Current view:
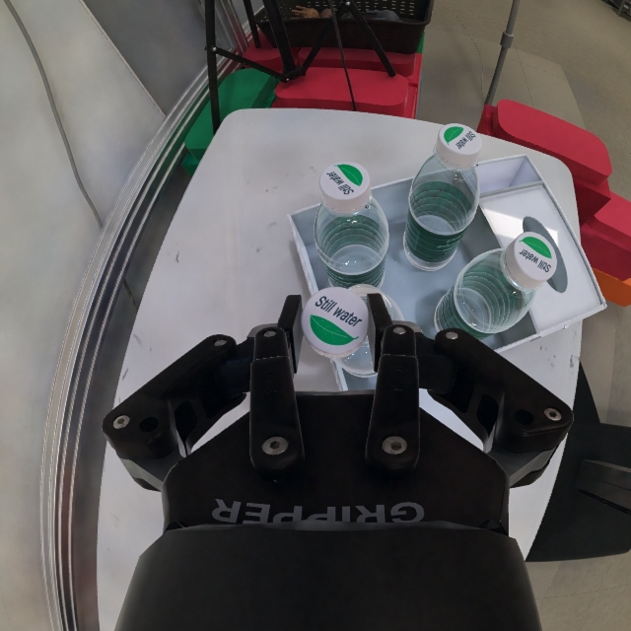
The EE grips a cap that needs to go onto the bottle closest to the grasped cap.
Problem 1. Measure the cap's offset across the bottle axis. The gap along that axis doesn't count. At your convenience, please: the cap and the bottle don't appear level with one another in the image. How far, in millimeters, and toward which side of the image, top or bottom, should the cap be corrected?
Toward the top, 11 mm
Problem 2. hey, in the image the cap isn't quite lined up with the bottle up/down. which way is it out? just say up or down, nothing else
down
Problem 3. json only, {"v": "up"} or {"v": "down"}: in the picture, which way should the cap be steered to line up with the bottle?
{"v": "up"}
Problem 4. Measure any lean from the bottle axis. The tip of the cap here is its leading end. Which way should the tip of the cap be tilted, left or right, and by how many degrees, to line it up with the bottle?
Right, 5 degrees
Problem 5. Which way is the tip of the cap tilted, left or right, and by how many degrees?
Left, 5 degrees
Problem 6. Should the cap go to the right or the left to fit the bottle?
It should go to the right.
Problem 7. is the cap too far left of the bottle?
yes
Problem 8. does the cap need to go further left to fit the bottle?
no
